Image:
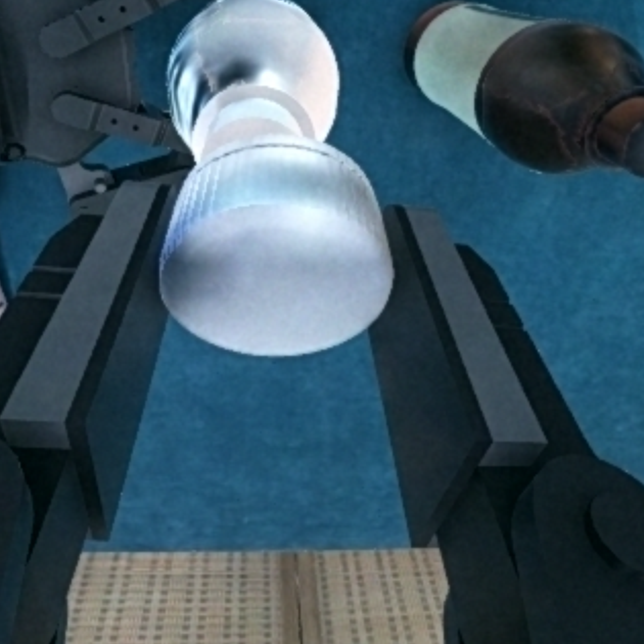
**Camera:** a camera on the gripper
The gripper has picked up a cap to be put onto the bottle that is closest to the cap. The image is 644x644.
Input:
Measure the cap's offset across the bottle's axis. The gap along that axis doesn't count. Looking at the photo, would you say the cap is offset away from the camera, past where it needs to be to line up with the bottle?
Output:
No

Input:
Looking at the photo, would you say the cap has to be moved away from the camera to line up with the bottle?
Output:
Yes

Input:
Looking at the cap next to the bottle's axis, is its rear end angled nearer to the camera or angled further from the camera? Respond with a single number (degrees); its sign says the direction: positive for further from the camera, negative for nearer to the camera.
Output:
15

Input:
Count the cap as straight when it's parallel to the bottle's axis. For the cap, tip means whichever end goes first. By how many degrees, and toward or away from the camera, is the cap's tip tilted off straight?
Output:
15 degrees, toward the camera.

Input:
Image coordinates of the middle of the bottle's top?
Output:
[254, 169]

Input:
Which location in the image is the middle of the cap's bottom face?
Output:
[278, 212]

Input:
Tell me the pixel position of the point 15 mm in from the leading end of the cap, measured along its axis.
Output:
[276, 286]

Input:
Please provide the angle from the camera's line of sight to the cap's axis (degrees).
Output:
44°

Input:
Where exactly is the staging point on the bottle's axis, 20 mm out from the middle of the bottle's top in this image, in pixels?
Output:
[255, 210]

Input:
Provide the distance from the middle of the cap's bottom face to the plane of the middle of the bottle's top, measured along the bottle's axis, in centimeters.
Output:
3.11 cm

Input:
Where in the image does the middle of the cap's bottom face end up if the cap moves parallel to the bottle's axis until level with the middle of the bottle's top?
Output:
[271, 147]
